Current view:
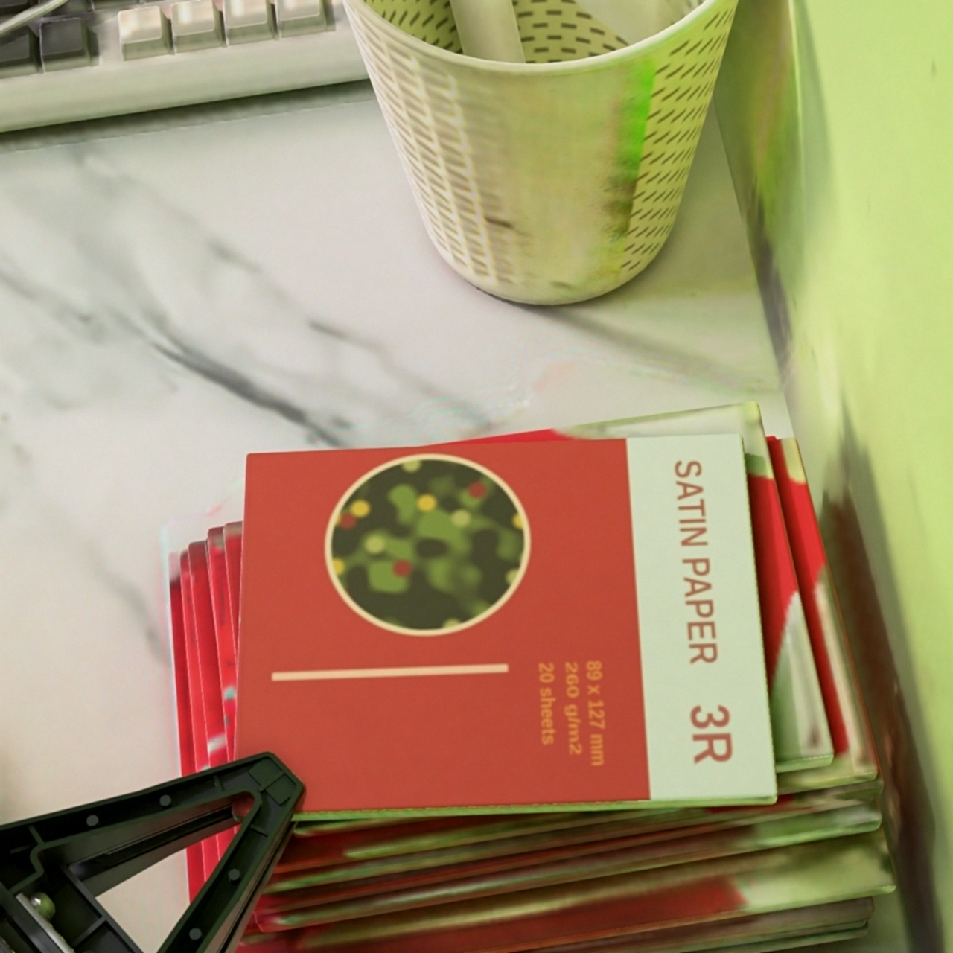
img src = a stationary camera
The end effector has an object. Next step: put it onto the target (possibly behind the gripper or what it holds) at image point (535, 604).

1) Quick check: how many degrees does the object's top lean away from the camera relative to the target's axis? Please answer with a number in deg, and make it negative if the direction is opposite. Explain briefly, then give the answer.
Bottom at (499,625)
10 mm back along its center line: (498,610)
If it were straight, that would be at (497,611)
The difference has a component of 0.7 px away from the camera
At about 3.53 px/mm, that's 0.7 / 3.53 = 0.2 mm
Its top leans asin(0.2 / 10) = 1° that way, so its bottom points toward the camera
Answer: 1
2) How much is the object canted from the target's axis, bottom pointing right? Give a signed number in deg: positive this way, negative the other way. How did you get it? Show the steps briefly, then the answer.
Bottom at (499,625)
10 mm back along its center line: (498,610)
If it were straight, that would be at (497,611)
The difference has a component of 0.6 px right
At about 3.84 px/mm, that's 0.6 / 3.84 = 0.2 mm
Its top leans asin(0.2 / 10) = 1° that way, so its bottom points left
Answer: -1
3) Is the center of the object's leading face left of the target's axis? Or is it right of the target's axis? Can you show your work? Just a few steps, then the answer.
Bottom at (499,625), target at (535,604)
Gap along the axis ≈ 5.2 mm
Pushed straight on, it lands at (500,633)
Its miss has a component of 37.5 px left
Scale that way ≈ 3.73 px/mm
Offset = 37.5 / 3.73 = 10.1 mm
Answer: left
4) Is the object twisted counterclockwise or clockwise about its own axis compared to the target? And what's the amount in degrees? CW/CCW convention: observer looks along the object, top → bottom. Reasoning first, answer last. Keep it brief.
Across its bottom, its midline runs from (242,635) to (758,616)
Matched to the target, that would run from (242,659) to (754,592)
So it's rolled about 6° clockwise
Answer: 6° clockwise
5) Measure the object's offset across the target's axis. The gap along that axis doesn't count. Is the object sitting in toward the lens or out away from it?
in
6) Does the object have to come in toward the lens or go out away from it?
out
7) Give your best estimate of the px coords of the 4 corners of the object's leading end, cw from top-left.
(248,463), (741,443), (776,805), (235,824)
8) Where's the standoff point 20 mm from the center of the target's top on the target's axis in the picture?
(532,573)
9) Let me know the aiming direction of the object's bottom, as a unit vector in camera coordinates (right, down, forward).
[0.04, 0.47, 0.88]
